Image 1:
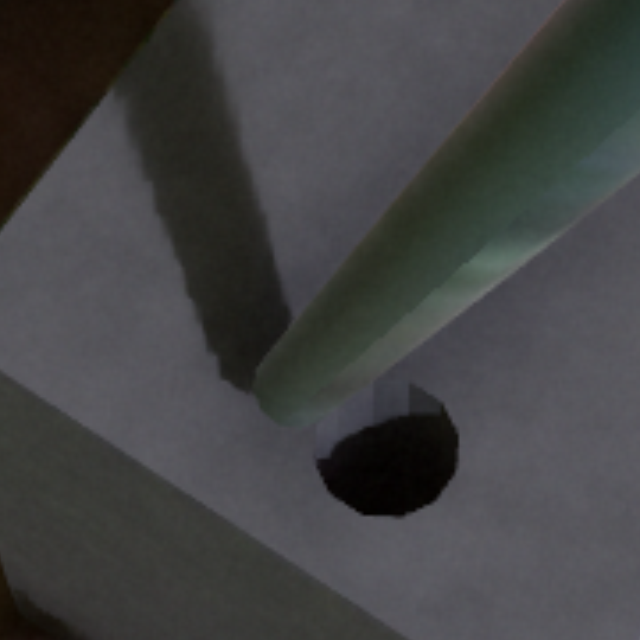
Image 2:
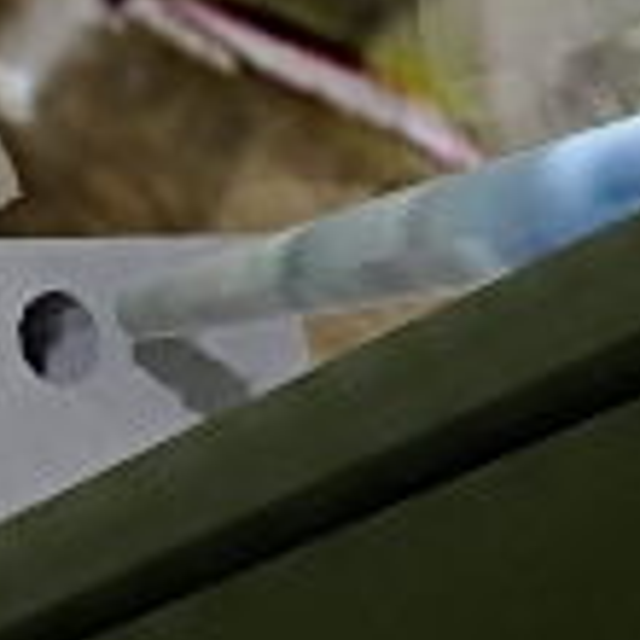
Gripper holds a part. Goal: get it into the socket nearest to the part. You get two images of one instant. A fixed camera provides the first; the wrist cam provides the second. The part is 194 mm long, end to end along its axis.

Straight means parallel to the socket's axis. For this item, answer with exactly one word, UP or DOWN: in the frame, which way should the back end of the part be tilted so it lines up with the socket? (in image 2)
UP
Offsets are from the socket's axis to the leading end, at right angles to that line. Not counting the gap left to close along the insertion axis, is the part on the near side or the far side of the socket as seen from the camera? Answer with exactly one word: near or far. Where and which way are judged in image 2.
far
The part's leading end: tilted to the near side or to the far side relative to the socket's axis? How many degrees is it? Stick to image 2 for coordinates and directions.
Far side, 17 degrees
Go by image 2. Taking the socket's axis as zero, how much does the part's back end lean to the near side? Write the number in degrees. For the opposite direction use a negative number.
17
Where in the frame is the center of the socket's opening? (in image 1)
[386, 448]
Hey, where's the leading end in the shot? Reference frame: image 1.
[293, 387]
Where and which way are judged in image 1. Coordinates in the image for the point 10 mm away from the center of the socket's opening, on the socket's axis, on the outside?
[387, 368]
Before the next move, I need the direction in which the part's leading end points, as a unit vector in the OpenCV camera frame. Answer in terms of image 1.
[-0.29, 0.30, 0.91]
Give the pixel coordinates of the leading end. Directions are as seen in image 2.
[142, 311]
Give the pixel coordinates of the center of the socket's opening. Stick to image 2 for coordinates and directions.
[59, 338]
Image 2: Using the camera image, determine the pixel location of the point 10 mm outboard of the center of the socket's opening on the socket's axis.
[152, 307]
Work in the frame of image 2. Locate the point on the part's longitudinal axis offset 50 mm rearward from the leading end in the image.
[472, 233]
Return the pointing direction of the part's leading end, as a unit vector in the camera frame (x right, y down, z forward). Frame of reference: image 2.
[-0.44, 0.13, 0.89]
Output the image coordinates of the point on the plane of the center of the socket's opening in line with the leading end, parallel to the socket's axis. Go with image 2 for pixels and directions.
[111, 322]
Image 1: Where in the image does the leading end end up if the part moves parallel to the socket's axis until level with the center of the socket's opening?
[295, 414]
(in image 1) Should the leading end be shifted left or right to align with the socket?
Right
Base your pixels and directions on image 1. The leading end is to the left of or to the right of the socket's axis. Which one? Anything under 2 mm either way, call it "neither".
Left
